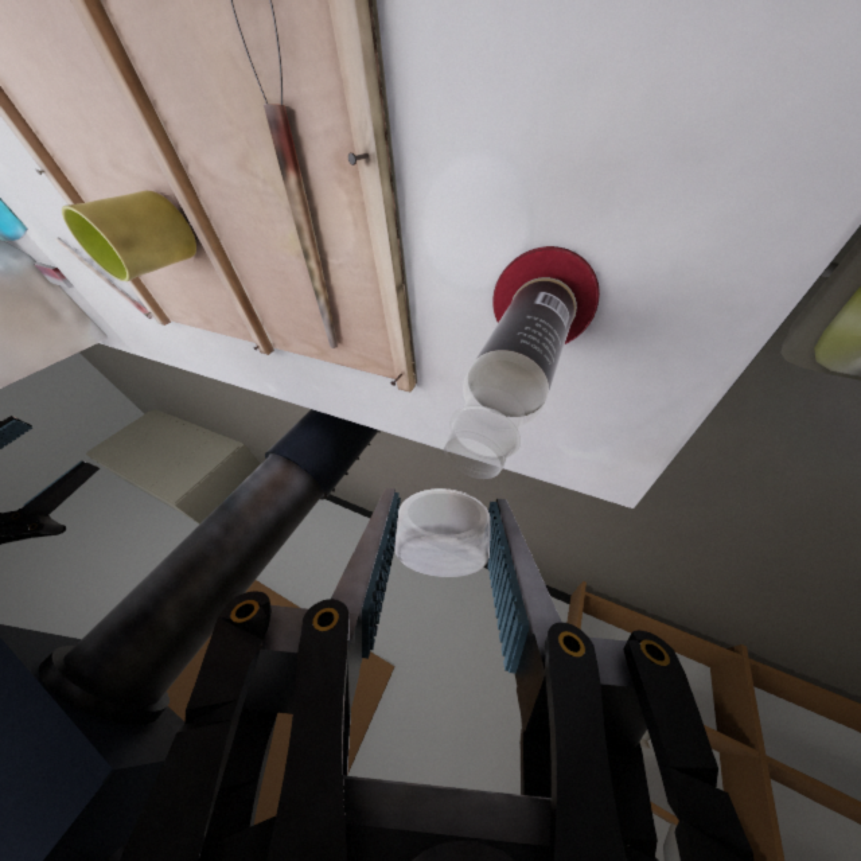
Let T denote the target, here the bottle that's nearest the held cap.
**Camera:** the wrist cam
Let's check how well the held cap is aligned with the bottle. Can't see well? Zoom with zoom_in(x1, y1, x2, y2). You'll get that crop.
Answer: zoom_in(340, 370, 520, 550)
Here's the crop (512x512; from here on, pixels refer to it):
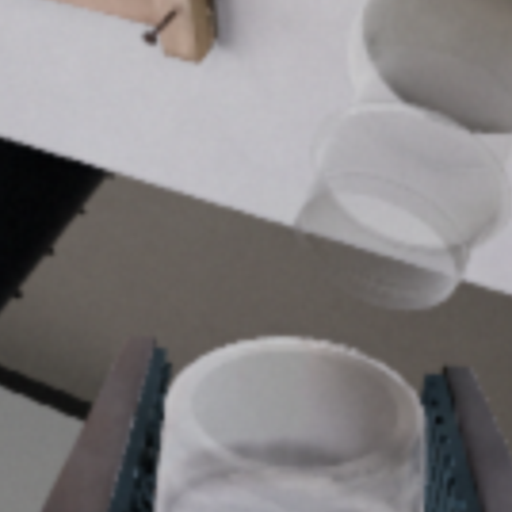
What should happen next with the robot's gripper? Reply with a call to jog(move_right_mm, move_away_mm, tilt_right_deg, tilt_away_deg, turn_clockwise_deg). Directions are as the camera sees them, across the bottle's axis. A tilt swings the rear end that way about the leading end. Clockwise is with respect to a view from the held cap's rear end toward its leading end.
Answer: jog(0.5, -1.7, -19, 11, 0)
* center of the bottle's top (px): (378, 242)
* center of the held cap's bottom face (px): (294, 414)
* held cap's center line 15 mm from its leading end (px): (288, 500)
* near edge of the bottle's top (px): (403, 190)
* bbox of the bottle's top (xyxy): [298, 178, 466, 299]
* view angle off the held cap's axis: 57 deg
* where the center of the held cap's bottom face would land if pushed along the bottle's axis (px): (373, 246)
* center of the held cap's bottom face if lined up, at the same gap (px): (298, 411)
